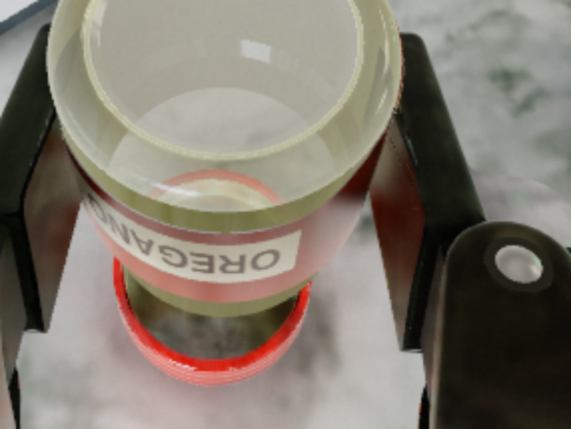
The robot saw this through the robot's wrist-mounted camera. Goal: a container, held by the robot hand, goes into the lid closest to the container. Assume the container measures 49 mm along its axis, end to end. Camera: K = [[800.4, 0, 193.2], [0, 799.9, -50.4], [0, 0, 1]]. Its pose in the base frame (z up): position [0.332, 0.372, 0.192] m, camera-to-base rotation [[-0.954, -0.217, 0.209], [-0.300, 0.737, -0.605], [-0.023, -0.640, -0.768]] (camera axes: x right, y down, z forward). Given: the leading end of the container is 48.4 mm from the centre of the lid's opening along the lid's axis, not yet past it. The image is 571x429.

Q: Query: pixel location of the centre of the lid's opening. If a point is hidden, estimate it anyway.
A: [212, 261]

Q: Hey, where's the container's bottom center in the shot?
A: [222, 191]

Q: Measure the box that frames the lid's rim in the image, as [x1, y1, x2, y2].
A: [121, 175, 303, 360]

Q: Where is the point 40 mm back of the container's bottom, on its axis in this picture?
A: [221, 65]

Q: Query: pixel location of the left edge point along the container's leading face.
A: [103, 191]

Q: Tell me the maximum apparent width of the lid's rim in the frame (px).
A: 189 px

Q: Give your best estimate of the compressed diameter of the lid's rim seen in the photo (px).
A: 182 px

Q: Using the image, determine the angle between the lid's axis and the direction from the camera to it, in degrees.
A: 19°

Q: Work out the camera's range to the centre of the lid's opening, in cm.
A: 18.8 cm

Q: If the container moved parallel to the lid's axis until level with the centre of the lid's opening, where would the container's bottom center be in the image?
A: [221, 283]

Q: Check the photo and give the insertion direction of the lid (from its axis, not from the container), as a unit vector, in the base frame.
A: [0.00, 0.00, -1.00]

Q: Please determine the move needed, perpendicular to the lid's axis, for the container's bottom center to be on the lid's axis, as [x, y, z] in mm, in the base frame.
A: [3.2, -3.9, 0.0]

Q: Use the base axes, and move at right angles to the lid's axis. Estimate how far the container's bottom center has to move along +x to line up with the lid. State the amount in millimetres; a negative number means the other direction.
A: 3.2

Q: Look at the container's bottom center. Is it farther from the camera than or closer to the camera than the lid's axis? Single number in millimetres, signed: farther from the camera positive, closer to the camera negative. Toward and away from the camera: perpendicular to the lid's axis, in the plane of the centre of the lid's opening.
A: -4.7

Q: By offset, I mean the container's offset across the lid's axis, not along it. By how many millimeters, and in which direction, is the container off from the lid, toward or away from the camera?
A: 4.7 mm toward the camera
